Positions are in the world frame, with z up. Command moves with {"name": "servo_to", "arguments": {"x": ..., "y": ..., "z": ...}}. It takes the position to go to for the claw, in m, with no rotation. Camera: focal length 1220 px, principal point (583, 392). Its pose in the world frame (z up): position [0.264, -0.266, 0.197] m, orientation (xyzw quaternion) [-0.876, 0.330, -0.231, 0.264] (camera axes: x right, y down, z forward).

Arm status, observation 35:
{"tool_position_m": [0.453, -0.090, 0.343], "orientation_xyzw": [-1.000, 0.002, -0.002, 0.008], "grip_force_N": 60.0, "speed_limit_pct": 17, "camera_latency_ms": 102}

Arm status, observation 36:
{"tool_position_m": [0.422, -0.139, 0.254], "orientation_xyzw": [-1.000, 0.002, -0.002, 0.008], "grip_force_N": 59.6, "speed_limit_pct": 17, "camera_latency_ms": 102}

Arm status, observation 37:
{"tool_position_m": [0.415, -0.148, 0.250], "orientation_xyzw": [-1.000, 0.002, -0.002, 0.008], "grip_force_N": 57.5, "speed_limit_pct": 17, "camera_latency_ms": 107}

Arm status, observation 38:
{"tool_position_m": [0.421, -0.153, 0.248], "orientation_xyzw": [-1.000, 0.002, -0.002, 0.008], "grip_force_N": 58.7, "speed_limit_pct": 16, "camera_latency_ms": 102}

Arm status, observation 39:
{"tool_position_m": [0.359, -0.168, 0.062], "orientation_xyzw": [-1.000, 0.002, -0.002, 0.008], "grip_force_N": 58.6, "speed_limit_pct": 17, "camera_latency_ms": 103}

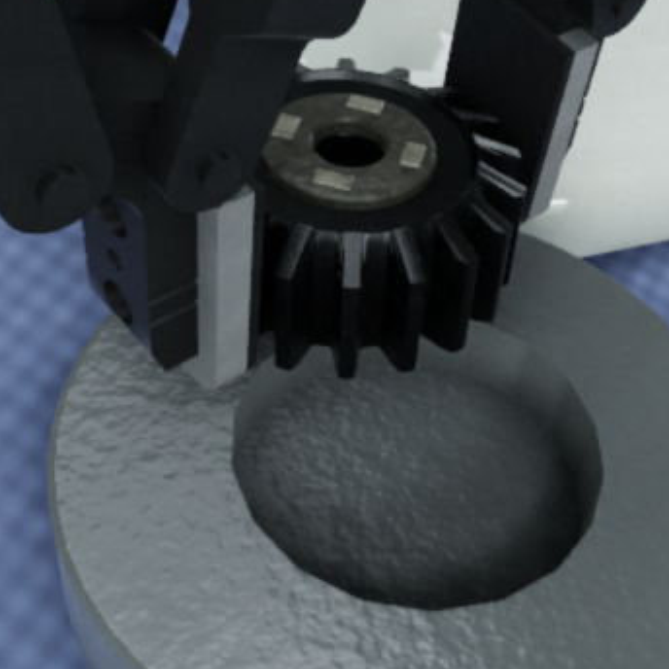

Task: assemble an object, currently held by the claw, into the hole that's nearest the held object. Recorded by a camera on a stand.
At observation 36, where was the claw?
[0.422, -0.139, 0.254]
